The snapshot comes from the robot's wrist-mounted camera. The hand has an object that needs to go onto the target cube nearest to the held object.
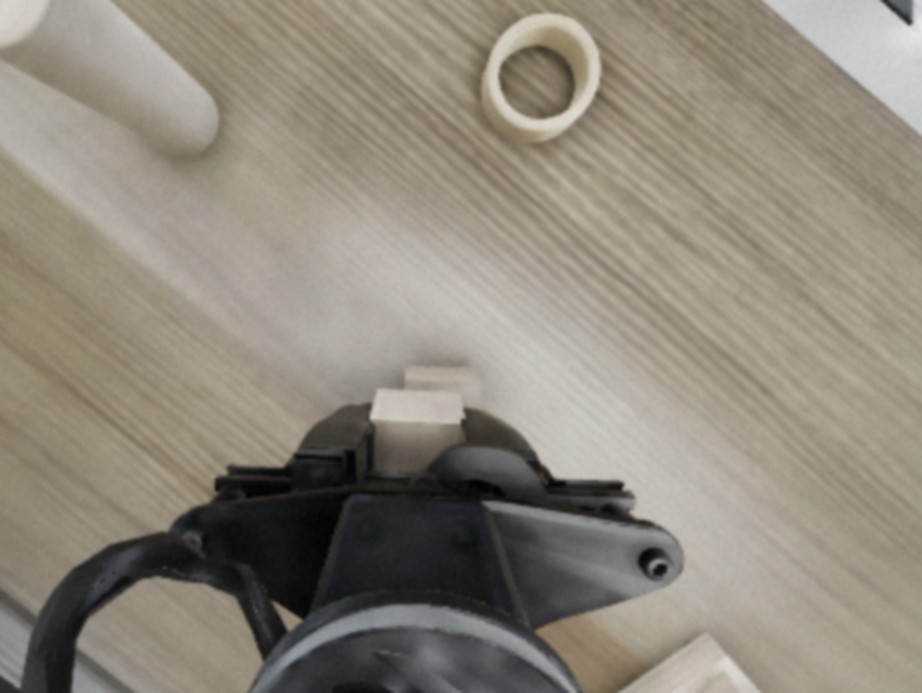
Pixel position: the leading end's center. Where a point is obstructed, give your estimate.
(416, 428)
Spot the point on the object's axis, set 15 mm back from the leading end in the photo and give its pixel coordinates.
(416, 446)
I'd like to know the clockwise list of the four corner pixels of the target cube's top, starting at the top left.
(404, 379), (483, 381), (479, 457), (402, 454)
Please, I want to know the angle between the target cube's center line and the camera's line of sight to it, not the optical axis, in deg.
17 degrees
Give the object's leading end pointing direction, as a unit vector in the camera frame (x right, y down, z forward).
[0.08, -0.20, 0.98]
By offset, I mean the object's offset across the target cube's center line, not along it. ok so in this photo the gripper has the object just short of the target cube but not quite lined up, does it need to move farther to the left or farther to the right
farther to the right
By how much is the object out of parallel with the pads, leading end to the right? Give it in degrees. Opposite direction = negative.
0
